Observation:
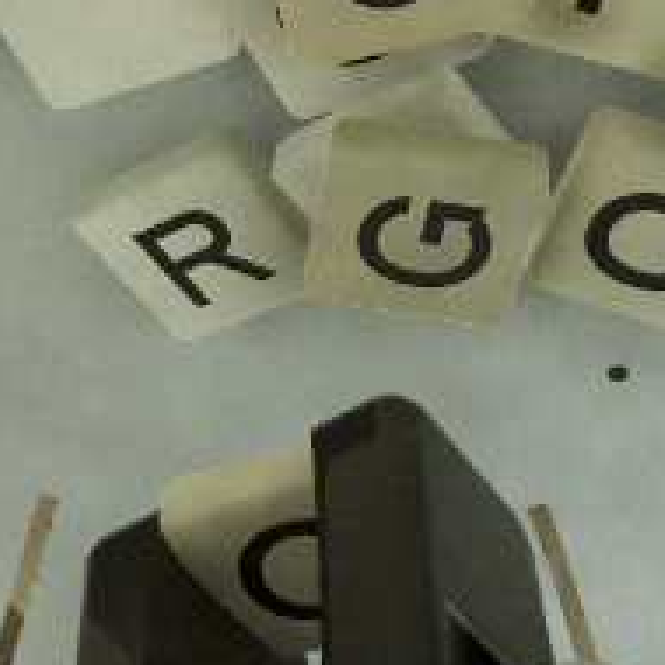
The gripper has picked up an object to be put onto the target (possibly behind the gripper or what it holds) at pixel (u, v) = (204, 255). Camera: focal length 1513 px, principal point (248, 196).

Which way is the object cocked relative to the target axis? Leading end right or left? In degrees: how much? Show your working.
Leading end at (311, 527)
10 mm back along its center line: (315, 628)
If it were straight, that would be at (300, 636)
The difference has a component of 12.5 px right
At about 13.42 px/mm, that's 12.5 / 13.42 = 0.9 mm
Its tail end leans asin(0.9 / 10) = 5° that way, so its leading end points left
Answer: 5 degrees left
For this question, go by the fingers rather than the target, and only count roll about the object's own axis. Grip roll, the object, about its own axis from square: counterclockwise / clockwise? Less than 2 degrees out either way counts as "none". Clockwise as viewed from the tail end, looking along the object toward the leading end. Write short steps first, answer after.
Across its leading end, its midline runs from (202, 556) to (423, 496)
Square in the fingers, that would run from (214, 572) to (412, 479)
So it's rolled about 13° clockwise
Answer: Clockwise
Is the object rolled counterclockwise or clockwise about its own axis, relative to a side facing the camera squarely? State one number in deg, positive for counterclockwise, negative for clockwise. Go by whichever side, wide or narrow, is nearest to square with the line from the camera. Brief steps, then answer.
Across its leading end, its midline runs from (202, 556) to (423, 496)
Square to the camera, that would run from (193, 531) to (429, 523)
So it's rolled about 19° counterclockwise
Answer: +19
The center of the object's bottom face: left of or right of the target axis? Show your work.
Leading end at (311, 527), target at (204, 255)
Gap along the axis ≈ 28.8 mm
Pushed straight on, it lands at (334, 276)
Its miss has a component of 132.4 px right
Scale that way ≈ 10.63 px/mm
Offset = 132.4 / 10.63 = 12.5 mm
Answer: Right
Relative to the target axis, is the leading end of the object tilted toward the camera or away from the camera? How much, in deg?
7 degrees away
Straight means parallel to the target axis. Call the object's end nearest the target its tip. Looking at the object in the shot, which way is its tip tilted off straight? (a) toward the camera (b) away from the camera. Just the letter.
b
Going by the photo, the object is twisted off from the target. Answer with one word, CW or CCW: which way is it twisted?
CW
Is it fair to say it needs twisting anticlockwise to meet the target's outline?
Yes
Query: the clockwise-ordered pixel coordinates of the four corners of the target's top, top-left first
(64, 225), (229, 148), (342, 284), (181, 348)
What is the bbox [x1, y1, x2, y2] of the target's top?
[64, 148, 342, 348]
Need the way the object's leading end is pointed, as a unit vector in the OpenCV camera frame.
[0.00, -0.57, 0.82]
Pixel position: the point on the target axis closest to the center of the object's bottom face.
(157, 501)
